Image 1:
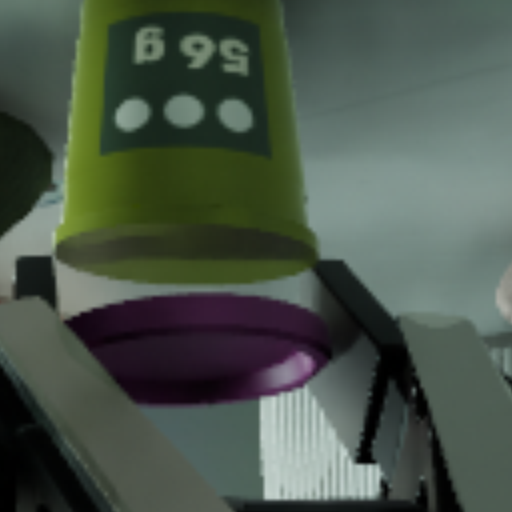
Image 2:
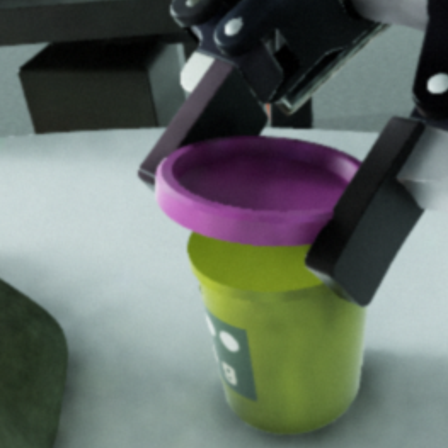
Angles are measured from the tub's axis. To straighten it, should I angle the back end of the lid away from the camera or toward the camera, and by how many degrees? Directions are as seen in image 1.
Away from the camera, 9 degrees

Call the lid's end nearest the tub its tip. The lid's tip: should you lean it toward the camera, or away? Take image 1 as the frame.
toward

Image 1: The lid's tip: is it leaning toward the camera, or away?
away

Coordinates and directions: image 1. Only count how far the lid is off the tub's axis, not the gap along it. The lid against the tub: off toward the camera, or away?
away

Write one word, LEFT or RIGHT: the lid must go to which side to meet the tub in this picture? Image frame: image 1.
LEFT

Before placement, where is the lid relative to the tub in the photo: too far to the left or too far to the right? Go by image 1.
It's too far to the right.

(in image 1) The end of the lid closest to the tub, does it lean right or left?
It leans left.

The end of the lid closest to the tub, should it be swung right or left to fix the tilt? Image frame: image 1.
It should be swung right.

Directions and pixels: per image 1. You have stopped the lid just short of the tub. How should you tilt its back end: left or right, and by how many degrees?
Left, 5°
